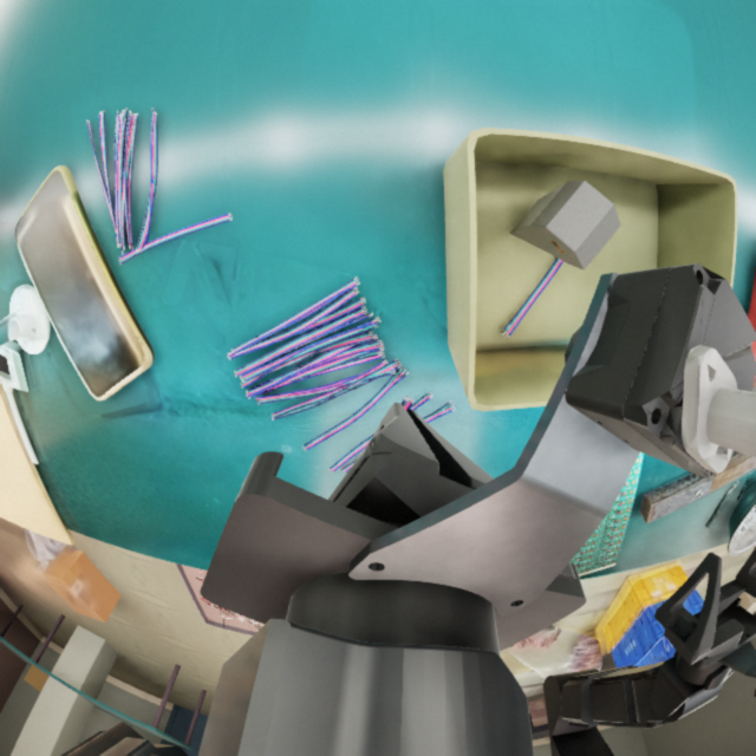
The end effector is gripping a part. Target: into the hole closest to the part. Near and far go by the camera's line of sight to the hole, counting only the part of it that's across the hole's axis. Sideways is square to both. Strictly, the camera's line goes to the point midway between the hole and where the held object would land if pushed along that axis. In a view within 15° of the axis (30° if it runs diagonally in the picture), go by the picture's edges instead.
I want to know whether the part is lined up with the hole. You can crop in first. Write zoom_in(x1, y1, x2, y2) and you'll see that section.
zoom_in(350, 200, 590, 440)
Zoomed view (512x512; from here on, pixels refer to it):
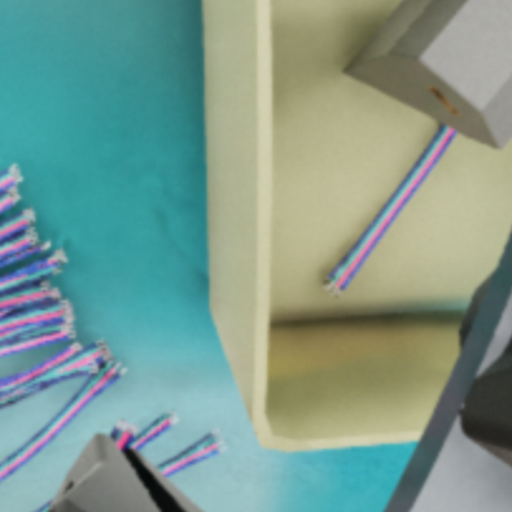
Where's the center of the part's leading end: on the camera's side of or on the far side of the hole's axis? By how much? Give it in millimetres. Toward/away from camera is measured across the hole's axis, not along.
Hard to tell from this view: probably between 8.0 mm to the camera's side and 3.0 mm to the far side. I'd look again from closer, or from another side.
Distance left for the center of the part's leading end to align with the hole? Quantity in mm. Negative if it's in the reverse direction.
-4.4
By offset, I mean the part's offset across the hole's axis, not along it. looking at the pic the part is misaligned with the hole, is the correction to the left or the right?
to the right
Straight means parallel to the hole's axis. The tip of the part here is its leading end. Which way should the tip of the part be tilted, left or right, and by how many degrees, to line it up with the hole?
Right, 10 degrees
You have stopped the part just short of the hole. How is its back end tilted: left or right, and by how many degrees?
Right, 10°
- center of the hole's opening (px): (444, 100)
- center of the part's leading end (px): (130, 423)
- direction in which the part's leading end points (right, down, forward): [0.50, -0.84, -0.21]
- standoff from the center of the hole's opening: 96.1 mm
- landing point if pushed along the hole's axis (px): (430, 83)
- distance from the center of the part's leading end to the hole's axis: 5.5 mm
